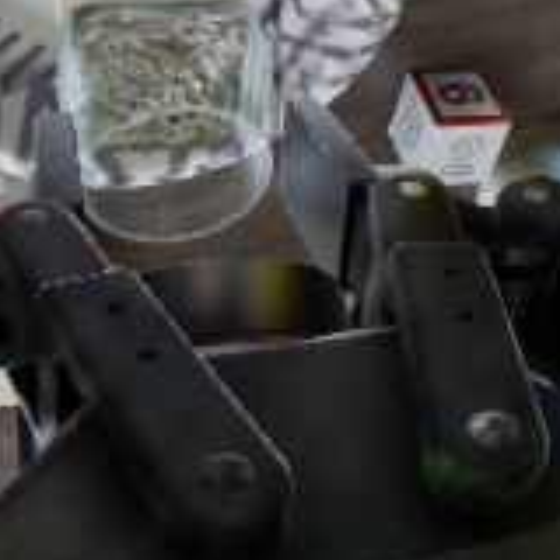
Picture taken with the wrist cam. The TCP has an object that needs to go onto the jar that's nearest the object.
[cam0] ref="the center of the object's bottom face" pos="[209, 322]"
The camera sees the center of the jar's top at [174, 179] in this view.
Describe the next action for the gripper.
Swing the object's tail end 2 deg to the right and 9 deg toward the viewer, pivoting on its leading end. Shift the object 1.7 mm to the left and 4.1 mm away from the viewer. Then slide it straight on.
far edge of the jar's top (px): [185, 241]
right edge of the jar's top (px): [273, 159]
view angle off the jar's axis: 47 deg
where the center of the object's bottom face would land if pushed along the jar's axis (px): [180, 162]
